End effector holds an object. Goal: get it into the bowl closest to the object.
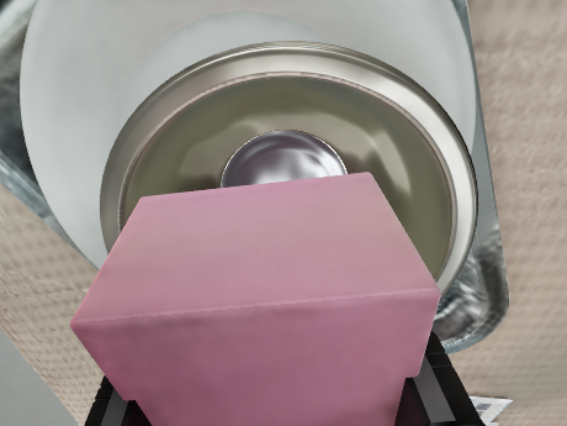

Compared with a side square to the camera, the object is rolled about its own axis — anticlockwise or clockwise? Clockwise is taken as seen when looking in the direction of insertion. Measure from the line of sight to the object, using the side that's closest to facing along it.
Anticlockwise
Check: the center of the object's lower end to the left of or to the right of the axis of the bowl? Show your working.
Leading end at (267, 272), bowl at (283, 262)
Gap along the axis ≈ 5.6 mm
Pushed straight in, it lands at (268, 263)
Its miss has a component of 15.4 px to the left
Scale that way ≈ 2.6 px/mm
Offset = 15.4 / 2.6 = 5.9 mm
Answer: Left
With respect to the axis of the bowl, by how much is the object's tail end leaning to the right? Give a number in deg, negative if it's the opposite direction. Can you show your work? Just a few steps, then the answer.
Leading end at (267, 272)
50 mm back along its center line: (270, 388)
If it were straight, that would be at (260, 389)
The difference has a component of 10.4 px to the right
At about 3.74 px/mm, that's 10.4 / 3.74 = 2.8 mm
Its tail end leans asin(2.8 / 50) = 3° that way, so its leading end points to the left
Answer: 3
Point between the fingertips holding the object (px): (268, 341)
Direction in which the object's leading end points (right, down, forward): [-0.02, -0.66, 0.75]
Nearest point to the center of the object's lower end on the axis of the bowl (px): (283, 271)
